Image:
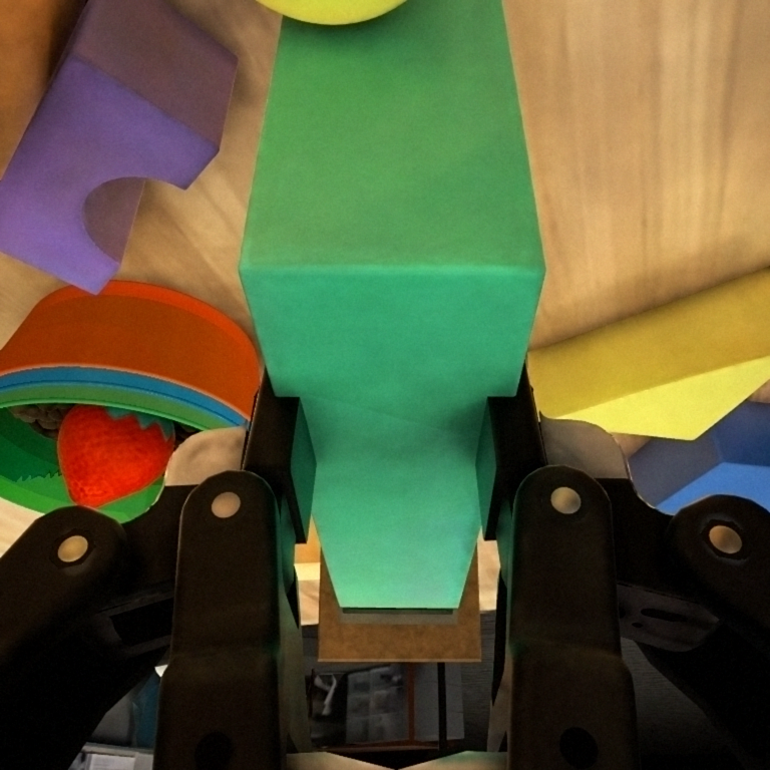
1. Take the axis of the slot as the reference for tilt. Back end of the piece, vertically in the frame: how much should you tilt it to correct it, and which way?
17°, down
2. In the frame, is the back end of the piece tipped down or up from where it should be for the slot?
up
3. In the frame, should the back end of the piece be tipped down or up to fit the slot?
down
